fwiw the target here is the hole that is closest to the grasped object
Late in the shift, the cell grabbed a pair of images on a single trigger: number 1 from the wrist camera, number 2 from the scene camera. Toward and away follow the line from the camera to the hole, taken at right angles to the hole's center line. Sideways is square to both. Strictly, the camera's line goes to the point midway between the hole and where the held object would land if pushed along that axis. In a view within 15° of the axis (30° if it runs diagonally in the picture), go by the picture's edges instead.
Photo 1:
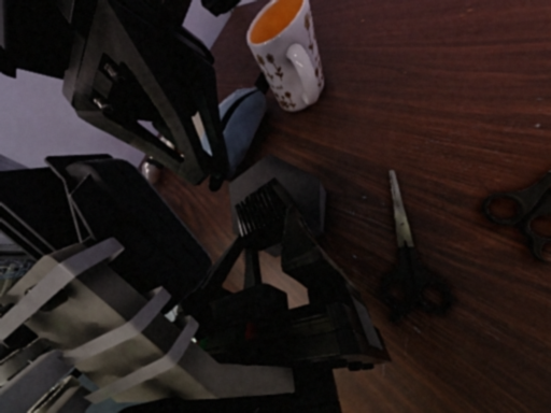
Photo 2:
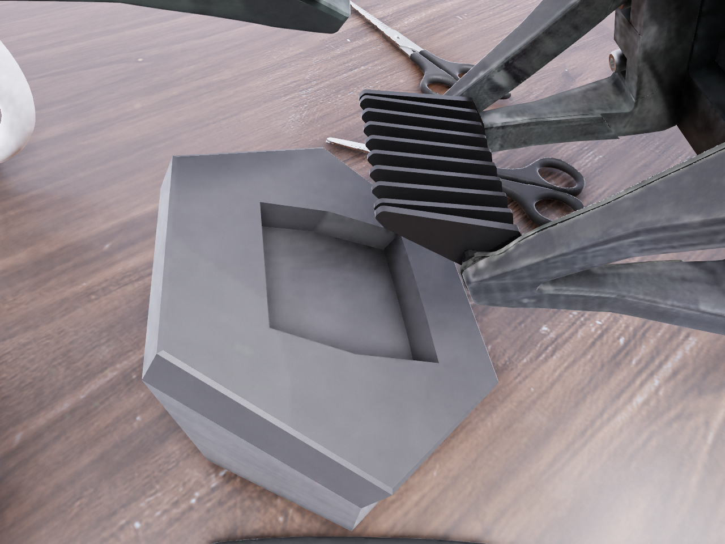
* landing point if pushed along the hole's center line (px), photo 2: (360, 275)

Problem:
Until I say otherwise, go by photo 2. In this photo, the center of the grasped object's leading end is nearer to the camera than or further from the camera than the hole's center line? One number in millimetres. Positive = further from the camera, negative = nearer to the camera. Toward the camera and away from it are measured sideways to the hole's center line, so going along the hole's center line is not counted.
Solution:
+4.4

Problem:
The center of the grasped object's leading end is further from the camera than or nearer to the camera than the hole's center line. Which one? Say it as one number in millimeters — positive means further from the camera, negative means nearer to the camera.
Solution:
+4.4
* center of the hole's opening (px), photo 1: (272, 208)
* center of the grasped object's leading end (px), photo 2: (434, 198)

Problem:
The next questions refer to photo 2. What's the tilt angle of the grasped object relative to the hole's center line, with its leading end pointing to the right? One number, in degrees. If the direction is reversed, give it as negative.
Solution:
-9

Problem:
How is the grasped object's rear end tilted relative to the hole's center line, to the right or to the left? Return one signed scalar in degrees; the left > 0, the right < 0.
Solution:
-9
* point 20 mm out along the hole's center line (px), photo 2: (385, 238)
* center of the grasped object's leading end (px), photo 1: (267, 217)
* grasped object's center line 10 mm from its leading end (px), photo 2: (463, 176)
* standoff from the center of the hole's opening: 37.4 mm
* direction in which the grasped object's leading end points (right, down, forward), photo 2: [-0.65, 0.46, 0.60]
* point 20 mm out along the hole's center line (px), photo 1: (268, 211)

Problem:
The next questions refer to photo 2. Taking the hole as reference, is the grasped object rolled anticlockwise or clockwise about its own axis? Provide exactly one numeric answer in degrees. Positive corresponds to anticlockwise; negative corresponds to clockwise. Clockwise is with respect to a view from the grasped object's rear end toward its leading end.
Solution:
-3
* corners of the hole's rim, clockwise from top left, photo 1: (242, 199), (277, 175), (304, 217), (267, 238)

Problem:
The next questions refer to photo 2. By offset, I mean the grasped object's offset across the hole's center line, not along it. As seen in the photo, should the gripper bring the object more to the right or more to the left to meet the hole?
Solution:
It should bring it more to the left.

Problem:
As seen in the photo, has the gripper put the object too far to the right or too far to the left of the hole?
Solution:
It has put it too far to the right.
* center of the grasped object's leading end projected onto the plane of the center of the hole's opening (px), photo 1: (275, 210)
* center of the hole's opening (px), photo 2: (349, 277)
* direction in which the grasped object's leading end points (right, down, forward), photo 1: [0.21, -0.31, 0.93]

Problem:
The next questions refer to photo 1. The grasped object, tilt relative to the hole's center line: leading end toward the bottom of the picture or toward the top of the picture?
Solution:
up

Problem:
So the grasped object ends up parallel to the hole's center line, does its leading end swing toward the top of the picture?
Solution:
no
